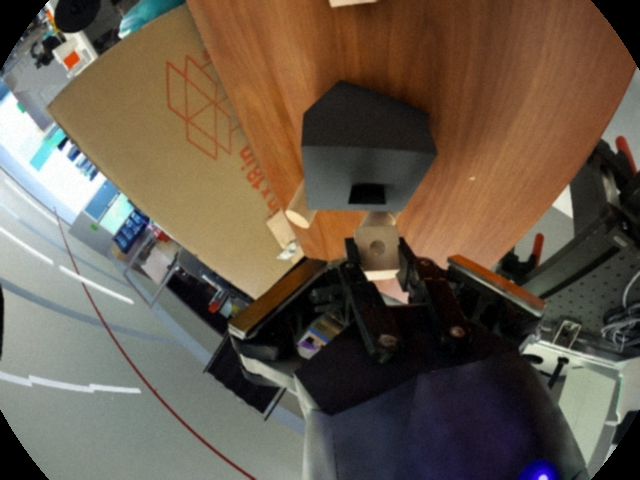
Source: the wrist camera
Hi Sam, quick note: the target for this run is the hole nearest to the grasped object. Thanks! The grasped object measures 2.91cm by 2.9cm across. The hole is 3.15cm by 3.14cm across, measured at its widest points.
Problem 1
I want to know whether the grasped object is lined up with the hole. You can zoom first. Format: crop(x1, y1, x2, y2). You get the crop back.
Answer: crop(310, 160, 460, 310)
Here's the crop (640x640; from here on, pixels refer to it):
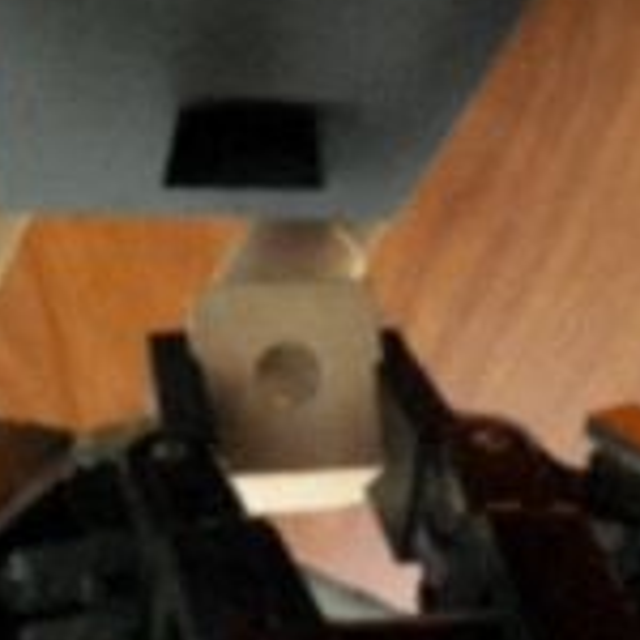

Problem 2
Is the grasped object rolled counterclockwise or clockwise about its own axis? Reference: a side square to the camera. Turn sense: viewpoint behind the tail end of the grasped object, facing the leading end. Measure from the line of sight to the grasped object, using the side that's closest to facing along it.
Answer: Clockwise

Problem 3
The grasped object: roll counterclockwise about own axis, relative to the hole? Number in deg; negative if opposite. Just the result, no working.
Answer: 7

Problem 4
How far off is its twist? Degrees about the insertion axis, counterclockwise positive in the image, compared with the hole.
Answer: +7

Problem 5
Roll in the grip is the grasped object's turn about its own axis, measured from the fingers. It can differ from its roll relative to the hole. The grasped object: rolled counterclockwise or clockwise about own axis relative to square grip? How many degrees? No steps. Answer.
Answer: Counterclockwise, 5°

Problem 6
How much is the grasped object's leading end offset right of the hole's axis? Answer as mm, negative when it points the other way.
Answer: 0.3

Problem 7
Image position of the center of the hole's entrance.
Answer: (258, 148)

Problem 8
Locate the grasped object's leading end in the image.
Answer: (274, 313)

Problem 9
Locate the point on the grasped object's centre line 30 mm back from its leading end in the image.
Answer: (286, 492)

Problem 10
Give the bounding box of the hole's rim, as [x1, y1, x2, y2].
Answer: [161, 96, 365, 192]

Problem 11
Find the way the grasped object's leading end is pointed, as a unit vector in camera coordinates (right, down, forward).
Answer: [0.00, -0.94, 0.35]

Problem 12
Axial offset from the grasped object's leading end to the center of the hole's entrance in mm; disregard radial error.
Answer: 31.4 mm

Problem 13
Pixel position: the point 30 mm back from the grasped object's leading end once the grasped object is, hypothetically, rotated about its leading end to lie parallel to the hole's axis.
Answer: (285, 492)

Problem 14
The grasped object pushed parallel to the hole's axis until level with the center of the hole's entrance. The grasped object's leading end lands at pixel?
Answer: (260, 149)

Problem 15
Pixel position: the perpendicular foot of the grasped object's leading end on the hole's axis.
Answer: (272, 313)

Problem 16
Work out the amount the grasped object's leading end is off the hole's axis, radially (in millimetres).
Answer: 0.6 mm
